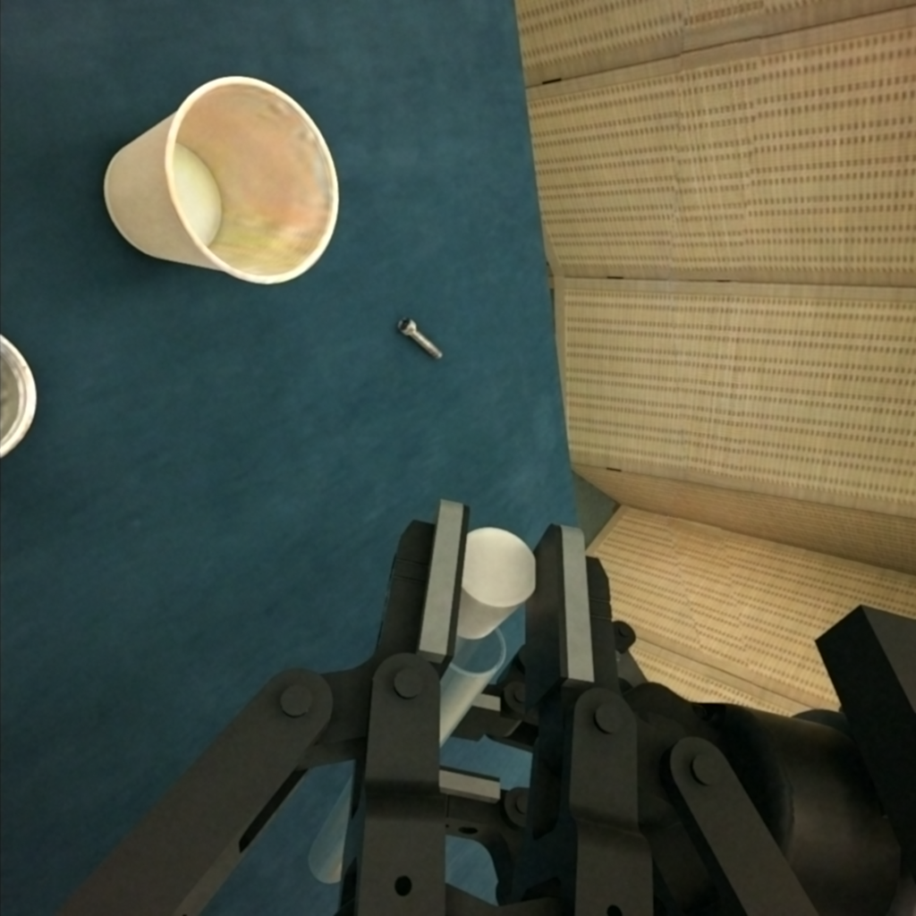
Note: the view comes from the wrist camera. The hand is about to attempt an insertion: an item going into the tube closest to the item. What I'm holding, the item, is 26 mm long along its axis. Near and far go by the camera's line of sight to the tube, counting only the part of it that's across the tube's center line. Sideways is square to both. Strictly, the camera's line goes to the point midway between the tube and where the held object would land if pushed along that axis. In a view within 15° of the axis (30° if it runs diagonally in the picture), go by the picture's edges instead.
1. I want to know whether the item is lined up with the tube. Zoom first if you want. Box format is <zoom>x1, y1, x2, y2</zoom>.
<zoom>350, 530, 540, 720</zoom>
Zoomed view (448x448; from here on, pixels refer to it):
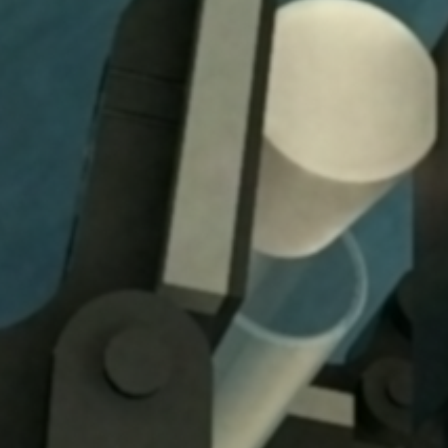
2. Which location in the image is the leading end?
[280, 194]
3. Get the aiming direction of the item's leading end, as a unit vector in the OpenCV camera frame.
[-0.23, 0.60, 0.77]
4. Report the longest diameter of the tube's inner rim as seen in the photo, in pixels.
160 px
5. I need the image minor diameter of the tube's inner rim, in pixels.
127 px
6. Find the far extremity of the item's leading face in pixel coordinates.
[312, 144]
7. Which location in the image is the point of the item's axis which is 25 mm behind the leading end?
[341, 89]
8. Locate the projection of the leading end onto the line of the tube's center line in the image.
[323, 201]
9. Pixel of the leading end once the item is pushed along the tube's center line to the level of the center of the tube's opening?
[243, 254]
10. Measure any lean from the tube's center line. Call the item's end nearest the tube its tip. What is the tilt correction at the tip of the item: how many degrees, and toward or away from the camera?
11° toward the camera
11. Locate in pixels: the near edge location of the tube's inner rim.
[250, 318]
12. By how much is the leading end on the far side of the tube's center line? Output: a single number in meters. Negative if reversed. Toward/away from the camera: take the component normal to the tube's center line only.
-0.003
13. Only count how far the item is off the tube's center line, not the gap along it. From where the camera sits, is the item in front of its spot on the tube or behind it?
in front
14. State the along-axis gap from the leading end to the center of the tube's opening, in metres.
0.013 m
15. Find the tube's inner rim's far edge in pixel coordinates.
[317, 208]
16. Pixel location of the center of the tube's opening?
[285, 261]
